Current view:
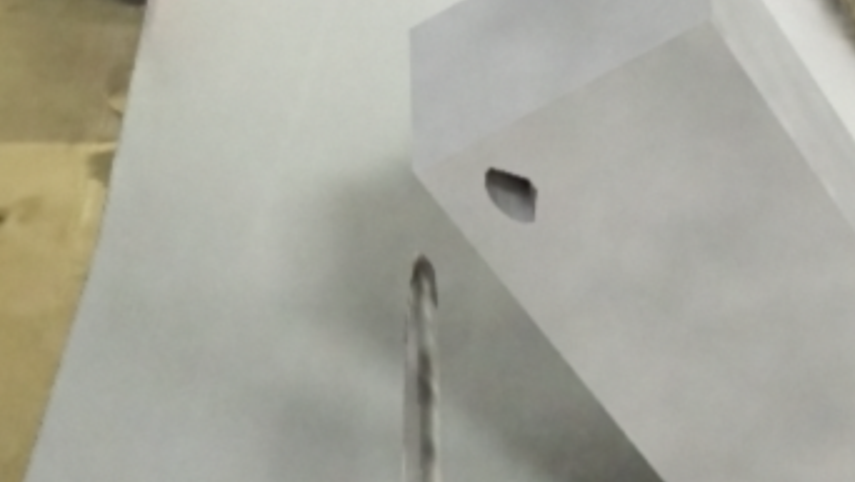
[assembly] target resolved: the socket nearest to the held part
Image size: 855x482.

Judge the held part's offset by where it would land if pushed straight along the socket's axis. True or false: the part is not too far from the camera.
True
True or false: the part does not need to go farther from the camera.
False
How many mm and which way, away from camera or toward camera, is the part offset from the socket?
0.6 mm toward the camera.
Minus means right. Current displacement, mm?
9.0 mm
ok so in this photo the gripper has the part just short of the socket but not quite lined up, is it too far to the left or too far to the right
too far to the left
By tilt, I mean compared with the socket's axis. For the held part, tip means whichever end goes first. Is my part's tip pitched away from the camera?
Yes.
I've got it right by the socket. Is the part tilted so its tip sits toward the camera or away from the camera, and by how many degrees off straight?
Tip away from the camera, 2.7°
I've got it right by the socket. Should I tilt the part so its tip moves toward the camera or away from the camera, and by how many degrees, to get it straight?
Tip toward the camera, 2.7°
